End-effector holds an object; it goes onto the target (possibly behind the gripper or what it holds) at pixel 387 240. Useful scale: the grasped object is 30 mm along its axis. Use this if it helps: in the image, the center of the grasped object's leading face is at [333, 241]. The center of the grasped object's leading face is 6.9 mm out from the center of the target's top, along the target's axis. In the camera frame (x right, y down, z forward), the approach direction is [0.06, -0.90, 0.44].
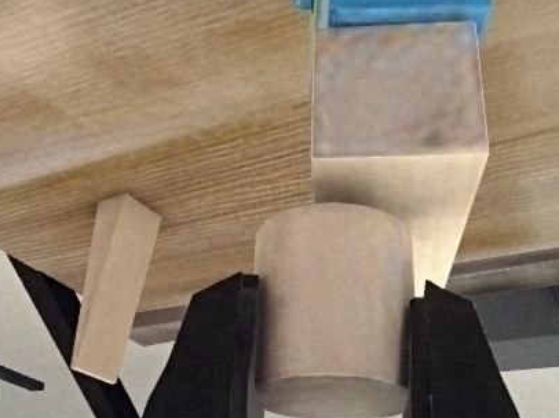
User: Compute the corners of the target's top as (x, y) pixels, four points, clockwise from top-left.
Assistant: [309, 156], [491, 155], [442, 299], [317, 297]
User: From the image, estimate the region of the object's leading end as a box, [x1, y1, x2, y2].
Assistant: [256, 201, 411, 273]
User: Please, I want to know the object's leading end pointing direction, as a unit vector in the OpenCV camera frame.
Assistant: [0.05, -0.90, 0.44]
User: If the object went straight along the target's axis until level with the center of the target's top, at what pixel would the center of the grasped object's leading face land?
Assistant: [333, 208]
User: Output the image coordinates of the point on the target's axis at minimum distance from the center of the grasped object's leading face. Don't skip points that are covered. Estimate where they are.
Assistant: [388, 271]
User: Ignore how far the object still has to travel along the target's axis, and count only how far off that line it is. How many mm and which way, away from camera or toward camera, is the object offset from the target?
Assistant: 13.1 mm toward the camera.
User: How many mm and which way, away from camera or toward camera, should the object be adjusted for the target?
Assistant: 13.1 mm away from the camera.
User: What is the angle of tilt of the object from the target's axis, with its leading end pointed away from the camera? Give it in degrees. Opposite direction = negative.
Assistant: 0
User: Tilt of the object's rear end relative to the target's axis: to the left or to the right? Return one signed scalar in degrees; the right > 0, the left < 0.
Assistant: 0
